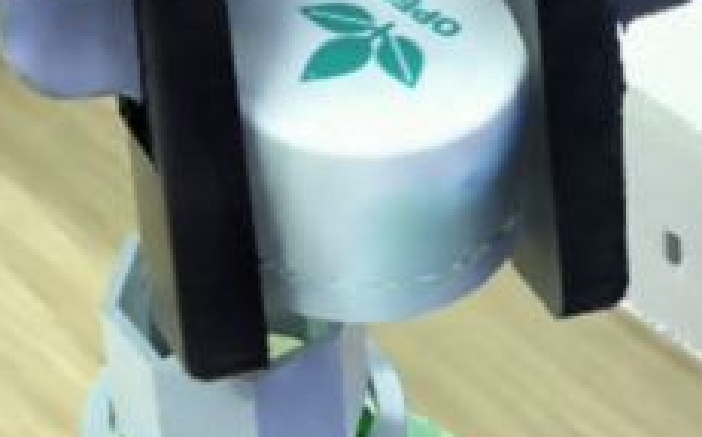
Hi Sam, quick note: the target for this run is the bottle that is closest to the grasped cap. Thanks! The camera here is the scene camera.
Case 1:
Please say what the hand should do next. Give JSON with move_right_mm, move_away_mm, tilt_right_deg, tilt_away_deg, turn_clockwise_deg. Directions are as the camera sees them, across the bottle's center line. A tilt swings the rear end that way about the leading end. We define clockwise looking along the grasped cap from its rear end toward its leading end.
{"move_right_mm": -12.7, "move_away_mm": -1.7, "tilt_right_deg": -3, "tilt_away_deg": -2, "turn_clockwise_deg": 0}
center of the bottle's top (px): (231, 286)
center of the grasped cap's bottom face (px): (363, 212)
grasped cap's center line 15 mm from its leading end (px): (364, 89)
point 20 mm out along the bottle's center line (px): (216, 132)
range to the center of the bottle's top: 34.6 cm
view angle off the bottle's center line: 44 degrees
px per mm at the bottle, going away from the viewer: 7.7
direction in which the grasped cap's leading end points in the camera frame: [-0.04, 0.72, 0.70]
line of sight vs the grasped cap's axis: 47 degrees
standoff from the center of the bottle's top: 6.7 mm
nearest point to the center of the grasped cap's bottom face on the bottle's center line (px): (226, 236)
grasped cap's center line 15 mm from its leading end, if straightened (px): (356, 94)
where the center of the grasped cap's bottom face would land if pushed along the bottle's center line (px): (366, 262)
